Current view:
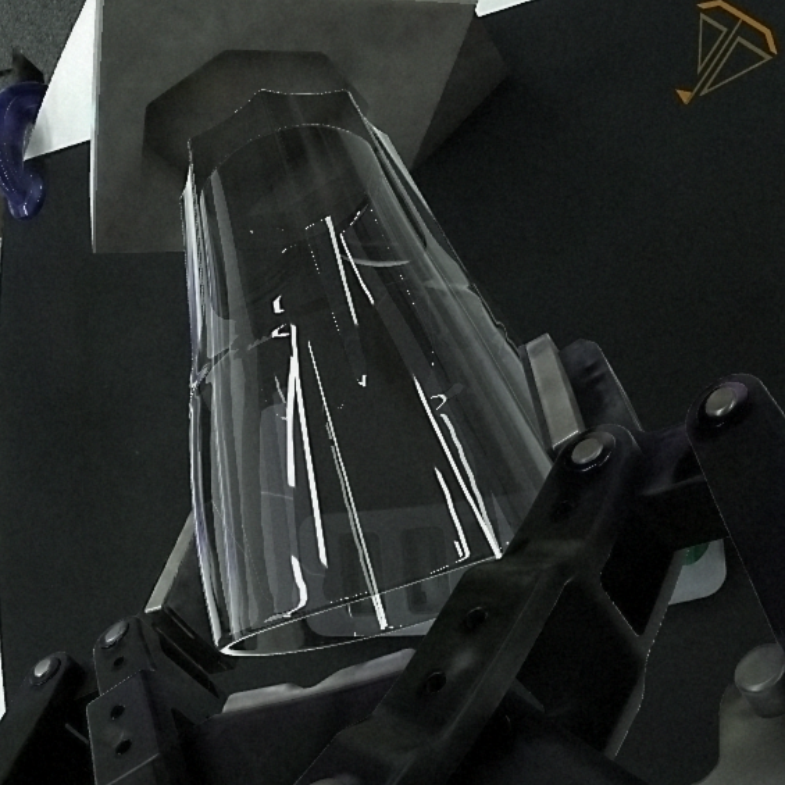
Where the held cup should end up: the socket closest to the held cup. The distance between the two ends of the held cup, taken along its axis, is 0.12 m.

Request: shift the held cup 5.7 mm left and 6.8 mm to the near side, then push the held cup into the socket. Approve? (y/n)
Yes. It's already straight, so go ahead.
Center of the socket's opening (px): (254, 140)
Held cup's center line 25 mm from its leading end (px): (305, 235)
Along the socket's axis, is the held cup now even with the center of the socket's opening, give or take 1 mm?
No
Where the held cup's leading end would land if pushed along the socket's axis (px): (278, 151)
